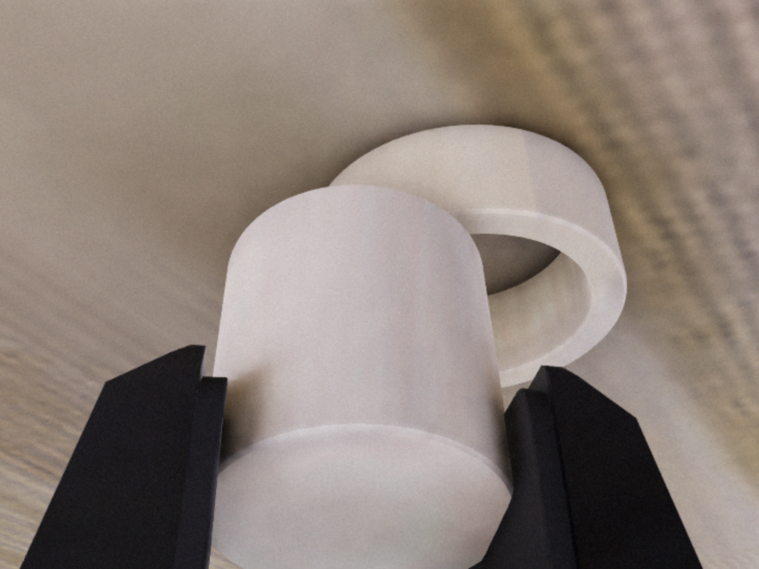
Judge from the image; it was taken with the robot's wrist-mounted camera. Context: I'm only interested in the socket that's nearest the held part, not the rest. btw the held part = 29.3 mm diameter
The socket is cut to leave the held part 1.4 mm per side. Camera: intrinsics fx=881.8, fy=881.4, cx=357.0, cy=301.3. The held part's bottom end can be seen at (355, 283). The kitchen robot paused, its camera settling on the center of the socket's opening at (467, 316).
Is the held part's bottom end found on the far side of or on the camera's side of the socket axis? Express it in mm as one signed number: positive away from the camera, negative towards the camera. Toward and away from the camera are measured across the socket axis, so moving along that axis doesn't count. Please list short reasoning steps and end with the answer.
Leading end at (355, 283), socket at (467, 316)
Gap along the axis ≈ 5.9 mm
Pushed straight in, it lands at (354, 244)
Its miss has a component of 79.8 px towards the camera
Scale that way ≈ 4.79 px/mm
Offset = 79.8 / 4.79 = 16.7 mm
So: -16.7

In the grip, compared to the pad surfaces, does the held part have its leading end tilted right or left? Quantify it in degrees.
0°

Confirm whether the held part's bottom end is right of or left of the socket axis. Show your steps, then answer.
Leading end at (355, 283), socket at (467, 316)
Gap along the axis ≈ 5.9 mm
Pushed straight in, it lands at (354, 244)
Its miss has a component of 107.0 px left
Scale that way ≈ 7.95 px/mm
Offset = 107.0 / 7.95 = 13.5 mm
So: left

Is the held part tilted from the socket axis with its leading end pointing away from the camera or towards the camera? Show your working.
Leading end at (355, 283)
30 mm back along its center line: (356, 514)
If it were straight, that would be at (360, 534)
The difference has a component of 17.5 px towards the camera
At about 4.2 px/mm, that's 17.5 / 4.2 = 4.2 mm
Its back end leans asin(4.2 / 30) = 8° that way, so its leading end points away from the camera
So: away

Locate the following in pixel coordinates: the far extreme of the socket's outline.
(466, 379)

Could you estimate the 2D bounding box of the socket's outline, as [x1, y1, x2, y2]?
[344, 237, 592, 379]

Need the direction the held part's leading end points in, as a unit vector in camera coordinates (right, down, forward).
[-0.01, -0.72, 0.70]

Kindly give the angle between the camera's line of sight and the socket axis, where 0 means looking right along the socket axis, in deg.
55°
